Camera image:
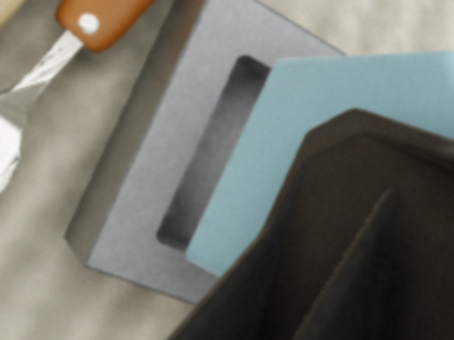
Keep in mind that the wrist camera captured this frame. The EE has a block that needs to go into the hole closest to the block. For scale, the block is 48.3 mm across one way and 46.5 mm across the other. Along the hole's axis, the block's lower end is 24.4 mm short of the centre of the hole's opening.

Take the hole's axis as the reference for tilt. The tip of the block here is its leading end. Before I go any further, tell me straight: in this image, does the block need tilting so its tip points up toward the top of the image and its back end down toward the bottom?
Yes
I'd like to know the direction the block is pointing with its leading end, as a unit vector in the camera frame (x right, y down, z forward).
[-0.56, -0.14, 0.82]
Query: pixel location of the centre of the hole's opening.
[280, 184]
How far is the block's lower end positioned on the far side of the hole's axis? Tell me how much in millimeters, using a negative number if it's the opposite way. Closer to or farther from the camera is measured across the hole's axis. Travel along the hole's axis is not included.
-3
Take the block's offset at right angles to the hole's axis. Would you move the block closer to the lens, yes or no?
No
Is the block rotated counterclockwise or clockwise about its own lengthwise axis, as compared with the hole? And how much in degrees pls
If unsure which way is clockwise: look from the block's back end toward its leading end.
Clockwise, 2°
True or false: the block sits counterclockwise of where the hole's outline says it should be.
False.
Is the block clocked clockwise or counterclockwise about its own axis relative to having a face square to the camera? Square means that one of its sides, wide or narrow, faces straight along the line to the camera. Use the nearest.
Clockwise
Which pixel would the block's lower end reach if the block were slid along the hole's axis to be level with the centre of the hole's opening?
[268, 182]
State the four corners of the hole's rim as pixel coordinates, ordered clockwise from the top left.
[240, 50], [391, 135], [315, 302], [153, 240]
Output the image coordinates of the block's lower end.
[308, 197]
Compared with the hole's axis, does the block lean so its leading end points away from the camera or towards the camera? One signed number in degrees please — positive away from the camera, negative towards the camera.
-6
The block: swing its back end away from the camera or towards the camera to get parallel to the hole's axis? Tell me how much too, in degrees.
Towards, 6°
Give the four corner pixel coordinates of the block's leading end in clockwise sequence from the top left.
[275, 55], [415, 148], [338, 324], [180, 257]
